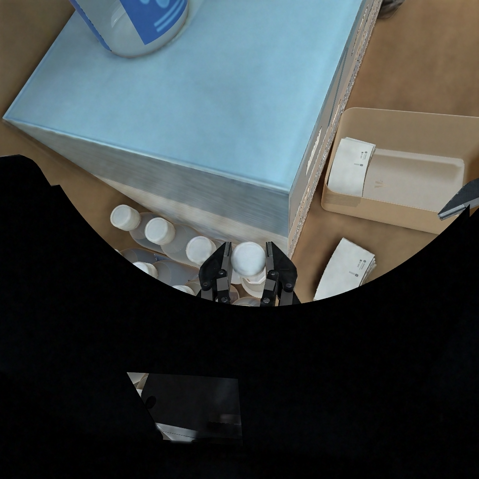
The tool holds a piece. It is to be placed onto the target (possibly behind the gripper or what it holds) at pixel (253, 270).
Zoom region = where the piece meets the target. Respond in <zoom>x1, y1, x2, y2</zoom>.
<zoom>190, 210, 290, 310</zoom>
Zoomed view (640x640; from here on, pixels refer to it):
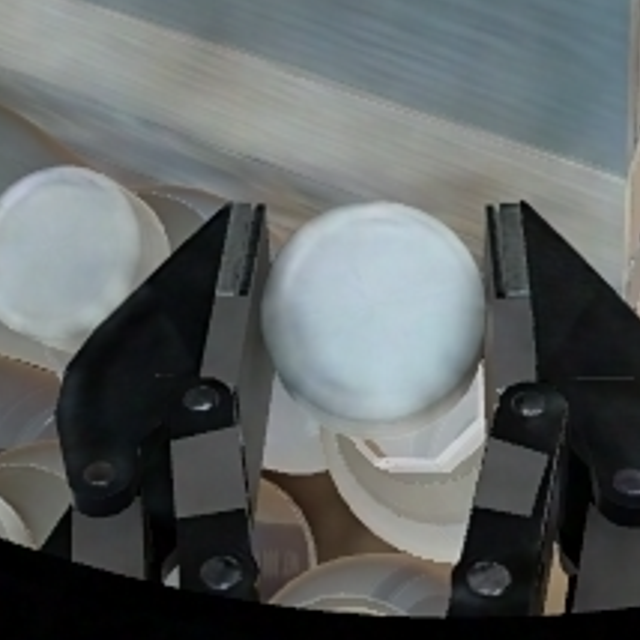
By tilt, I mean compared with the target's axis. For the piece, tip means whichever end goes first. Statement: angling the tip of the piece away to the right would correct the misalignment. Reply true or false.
true
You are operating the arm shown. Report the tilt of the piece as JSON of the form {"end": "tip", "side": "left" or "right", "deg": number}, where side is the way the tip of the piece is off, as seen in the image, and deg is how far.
{"end": "tip", "side": "left", "deg": 8}
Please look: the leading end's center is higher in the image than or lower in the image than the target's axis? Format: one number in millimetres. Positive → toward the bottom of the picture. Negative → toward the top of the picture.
-6
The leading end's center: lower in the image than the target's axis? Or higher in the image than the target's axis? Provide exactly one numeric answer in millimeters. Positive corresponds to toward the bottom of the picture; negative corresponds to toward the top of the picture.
-6
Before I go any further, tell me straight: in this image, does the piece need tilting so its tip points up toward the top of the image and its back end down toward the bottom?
Yes
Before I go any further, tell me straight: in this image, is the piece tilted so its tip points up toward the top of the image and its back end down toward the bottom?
No
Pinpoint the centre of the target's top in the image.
[408, 388]
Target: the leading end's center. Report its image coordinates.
[376, 332]
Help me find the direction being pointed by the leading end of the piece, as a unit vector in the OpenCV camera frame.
[0.07, 0.31, 0.95]
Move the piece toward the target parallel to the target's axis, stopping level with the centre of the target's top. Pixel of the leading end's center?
[396, 350]
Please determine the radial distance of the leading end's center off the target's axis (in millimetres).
6
